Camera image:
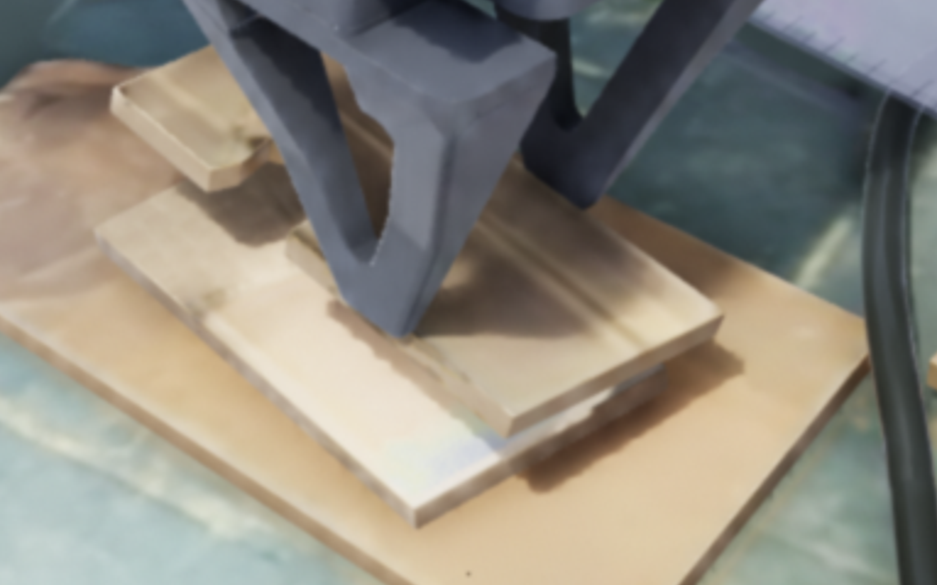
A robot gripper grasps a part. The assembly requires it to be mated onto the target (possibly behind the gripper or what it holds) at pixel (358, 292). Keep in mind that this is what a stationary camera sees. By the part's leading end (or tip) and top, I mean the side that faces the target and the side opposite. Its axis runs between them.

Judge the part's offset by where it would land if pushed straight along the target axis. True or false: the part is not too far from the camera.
True
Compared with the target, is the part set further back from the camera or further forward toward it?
Further forward
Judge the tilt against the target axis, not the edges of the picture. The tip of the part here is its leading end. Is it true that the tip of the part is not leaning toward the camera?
No
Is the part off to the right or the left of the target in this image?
The right
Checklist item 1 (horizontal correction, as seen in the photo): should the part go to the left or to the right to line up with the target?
Left
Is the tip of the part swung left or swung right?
It's swung left.
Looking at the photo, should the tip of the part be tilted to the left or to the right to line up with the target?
To the right.
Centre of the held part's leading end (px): (394, 217)
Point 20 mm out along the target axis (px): (348, 220)
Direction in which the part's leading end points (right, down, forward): [0.03, 0.73, 0.68]
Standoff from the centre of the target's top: 20.3 mm
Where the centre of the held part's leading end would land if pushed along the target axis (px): (403, 290)
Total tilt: 12 degrees
